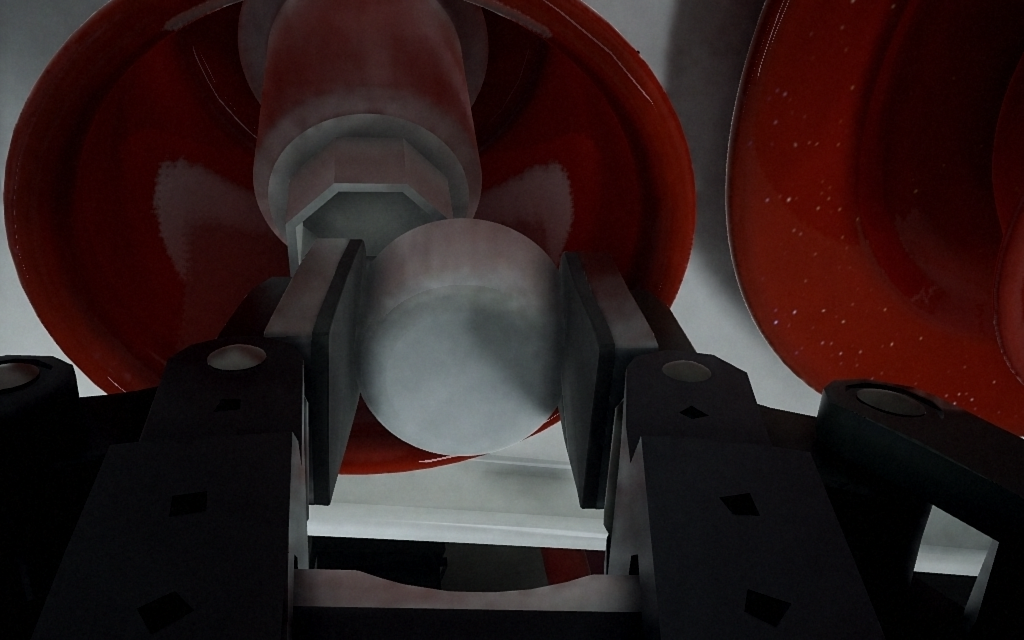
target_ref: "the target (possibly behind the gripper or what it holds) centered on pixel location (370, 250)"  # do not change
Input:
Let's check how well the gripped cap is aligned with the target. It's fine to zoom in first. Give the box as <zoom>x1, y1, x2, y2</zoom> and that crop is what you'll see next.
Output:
<zoom>120, 50, 680, 610</zoom>
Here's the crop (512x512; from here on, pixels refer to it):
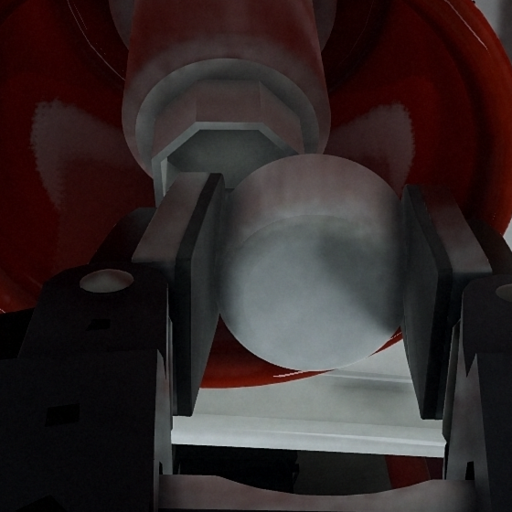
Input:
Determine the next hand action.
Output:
Swing the gripped cap's rear end 5.0° right and 15.8° farther from the camera, pivoting on its leading end. Shift the gripped cap 13 mm left and 6 mm closer to the camera. Then guide it straight on.
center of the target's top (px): (228, 183)
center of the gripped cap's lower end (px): (314, 245)
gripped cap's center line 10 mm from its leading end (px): (313, 276)
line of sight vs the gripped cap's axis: 28.0°
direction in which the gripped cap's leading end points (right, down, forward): [-0.05, -0.47, 0.88]
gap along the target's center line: 10 mm
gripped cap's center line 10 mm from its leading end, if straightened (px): (320, 290)
